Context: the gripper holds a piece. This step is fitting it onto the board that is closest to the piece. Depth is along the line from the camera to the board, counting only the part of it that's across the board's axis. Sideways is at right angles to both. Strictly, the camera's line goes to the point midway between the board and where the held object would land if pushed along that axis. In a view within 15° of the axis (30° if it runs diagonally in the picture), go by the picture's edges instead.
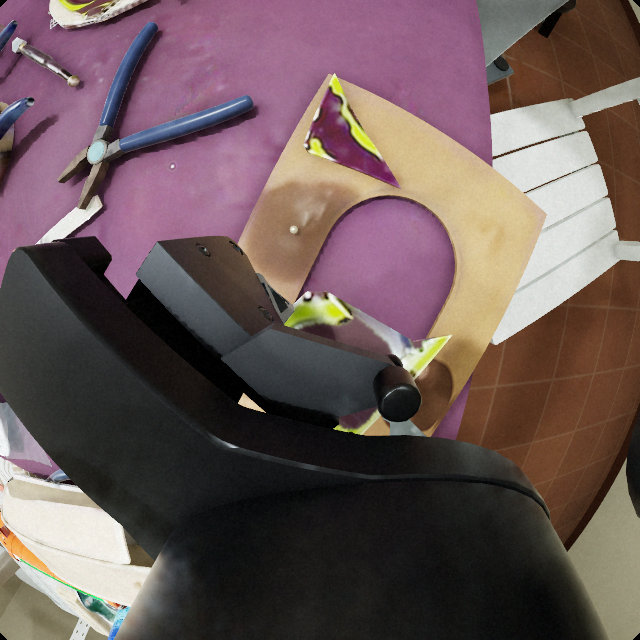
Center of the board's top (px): (368, 317)
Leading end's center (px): (332, 363)
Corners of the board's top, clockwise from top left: (328, 72), (547, 214), (384, 497), (172, 421)
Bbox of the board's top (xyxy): [172, 72, 547, 497]
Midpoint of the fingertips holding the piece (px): (333, 369)
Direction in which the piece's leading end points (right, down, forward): [-0.14, -0.12, 0.98]
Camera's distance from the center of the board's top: 17.6 cm
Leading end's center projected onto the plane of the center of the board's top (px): (327, 339)
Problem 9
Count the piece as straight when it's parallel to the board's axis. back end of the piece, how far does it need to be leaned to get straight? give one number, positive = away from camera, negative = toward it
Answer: +4°
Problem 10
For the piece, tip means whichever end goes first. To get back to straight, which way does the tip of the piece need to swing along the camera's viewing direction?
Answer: Toward the camera
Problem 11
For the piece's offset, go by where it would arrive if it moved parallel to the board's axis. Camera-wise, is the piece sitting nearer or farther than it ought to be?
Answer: farther
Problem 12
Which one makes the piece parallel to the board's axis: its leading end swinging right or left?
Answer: Right
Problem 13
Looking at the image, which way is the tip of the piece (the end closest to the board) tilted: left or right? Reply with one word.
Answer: left
